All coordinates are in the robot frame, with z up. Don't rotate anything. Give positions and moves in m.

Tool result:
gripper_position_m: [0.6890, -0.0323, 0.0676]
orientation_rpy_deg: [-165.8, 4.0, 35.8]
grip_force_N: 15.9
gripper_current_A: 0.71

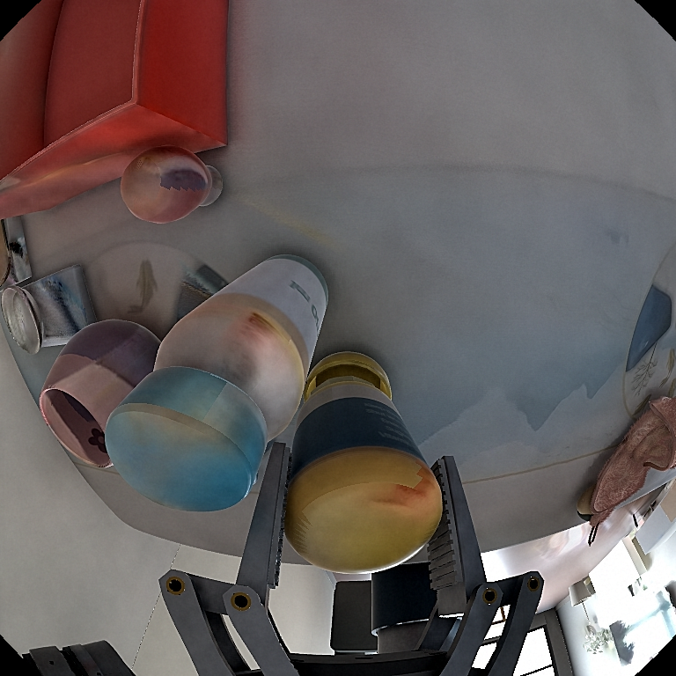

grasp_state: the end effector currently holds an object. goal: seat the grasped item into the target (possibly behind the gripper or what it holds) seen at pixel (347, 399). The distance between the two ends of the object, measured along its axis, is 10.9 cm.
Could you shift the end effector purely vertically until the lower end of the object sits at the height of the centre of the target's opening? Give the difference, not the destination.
[0.0000, 0.0000, -0.0129]

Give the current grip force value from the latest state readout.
15.9 N

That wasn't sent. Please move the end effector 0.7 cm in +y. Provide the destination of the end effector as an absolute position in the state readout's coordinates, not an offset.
[0.6890, -0.0253, 0.0676]
